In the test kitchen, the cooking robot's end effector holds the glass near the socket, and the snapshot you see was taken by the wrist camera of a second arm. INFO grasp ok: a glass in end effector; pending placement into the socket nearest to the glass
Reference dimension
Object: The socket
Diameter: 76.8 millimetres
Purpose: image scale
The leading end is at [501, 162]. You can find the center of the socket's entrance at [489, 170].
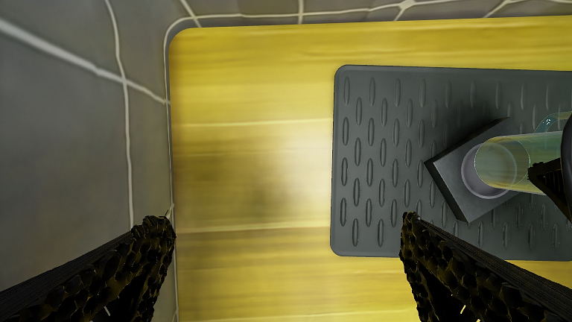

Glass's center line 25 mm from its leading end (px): [516, 162]
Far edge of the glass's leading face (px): [530, 163]
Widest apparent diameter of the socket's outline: 52 px
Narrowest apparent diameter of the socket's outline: 51 px
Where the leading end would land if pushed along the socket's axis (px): [497, 162]
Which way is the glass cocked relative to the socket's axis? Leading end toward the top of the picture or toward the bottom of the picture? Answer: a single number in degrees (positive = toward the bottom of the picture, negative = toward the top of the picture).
-1.2
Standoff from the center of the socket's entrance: 7.4 mm
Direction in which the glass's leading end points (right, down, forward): [0.09, -0.02, 1.00]
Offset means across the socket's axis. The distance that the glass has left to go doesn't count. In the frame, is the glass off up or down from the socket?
up
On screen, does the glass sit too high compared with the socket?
Yes
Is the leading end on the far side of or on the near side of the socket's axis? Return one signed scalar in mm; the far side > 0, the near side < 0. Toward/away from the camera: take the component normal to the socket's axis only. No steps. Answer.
11.9
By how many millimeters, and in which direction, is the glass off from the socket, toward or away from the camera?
11.9 mm away from the camera
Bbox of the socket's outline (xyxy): [463, 144, 514, 196]
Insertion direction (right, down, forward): [-0.01, 0.00, 1.00]
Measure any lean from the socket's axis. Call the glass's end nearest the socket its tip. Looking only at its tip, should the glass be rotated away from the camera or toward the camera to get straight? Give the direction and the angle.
Toward the camera, 5.6°
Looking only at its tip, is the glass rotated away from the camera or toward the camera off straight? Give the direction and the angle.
Away from the camera, 5.6°
